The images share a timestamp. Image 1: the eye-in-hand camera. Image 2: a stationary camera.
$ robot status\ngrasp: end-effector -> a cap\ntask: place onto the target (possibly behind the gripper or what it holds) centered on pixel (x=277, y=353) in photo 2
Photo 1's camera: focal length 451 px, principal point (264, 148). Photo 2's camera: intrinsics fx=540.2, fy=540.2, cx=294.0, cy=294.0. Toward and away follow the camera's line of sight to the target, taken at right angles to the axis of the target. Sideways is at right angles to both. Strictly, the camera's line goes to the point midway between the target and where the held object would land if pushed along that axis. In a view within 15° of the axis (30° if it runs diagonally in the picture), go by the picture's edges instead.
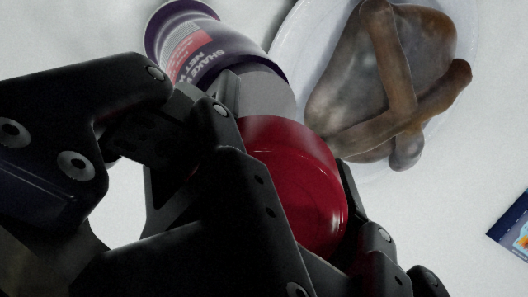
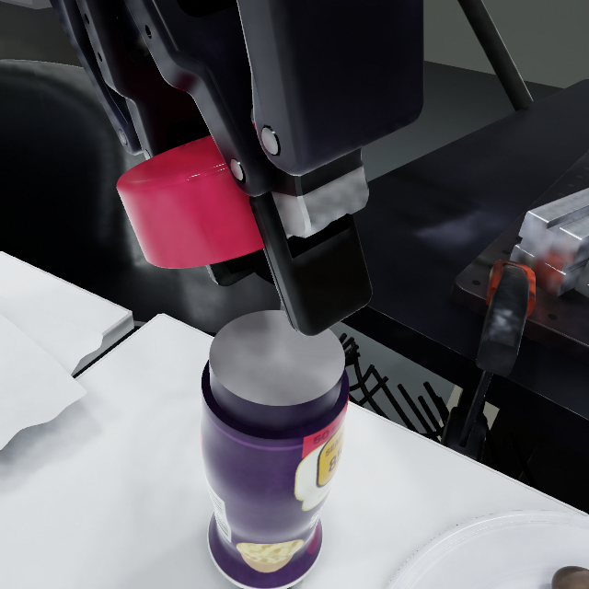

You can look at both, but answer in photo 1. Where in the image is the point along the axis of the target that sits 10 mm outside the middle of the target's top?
(260, 130)
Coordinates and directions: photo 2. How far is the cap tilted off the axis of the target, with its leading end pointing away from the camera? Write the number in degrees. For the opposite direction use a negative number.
-12.2
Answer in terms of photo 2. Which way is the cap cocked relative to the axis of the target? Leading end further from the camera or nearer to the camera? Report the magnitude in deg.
nearer, 12.2 degrees
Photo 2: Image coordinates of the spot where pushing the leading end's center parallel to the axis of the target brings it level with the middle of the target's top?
(236, 343)
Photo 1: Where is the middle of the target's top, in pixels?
(251, 119)
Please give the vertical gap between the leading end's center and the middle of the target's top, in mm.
43 mm
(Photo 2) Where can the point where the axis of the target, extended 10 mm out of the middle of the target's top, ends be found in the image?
(279, 329)
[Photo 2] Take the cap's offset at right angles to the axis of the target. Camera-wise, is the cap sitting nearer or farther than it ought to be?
farther
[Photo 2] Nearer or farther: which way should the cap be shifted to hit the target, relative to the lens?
Nearer
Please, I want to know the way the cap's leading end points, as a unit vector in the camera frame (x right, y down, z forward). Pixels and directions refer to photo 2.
[0.27, 0.86, 0.43]
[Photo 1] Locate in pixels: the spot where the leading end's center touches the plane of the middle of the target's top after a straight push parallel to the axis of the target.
(220, 125)
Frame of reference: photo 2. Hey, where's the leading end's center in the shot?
(237, 224)
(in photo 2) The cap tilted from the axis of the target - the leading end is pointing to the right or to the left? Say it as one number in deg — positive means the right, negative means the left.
19.2
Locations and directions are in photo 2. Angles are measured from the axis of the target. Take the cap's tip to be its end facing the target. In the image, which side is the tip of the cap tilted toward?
Right
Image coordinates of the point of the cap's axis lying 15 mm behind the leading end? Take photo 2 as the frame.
(218, 169)
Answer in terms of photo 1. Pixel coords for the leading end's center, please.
(261, 185)
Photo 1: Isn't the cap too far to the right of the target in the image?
No
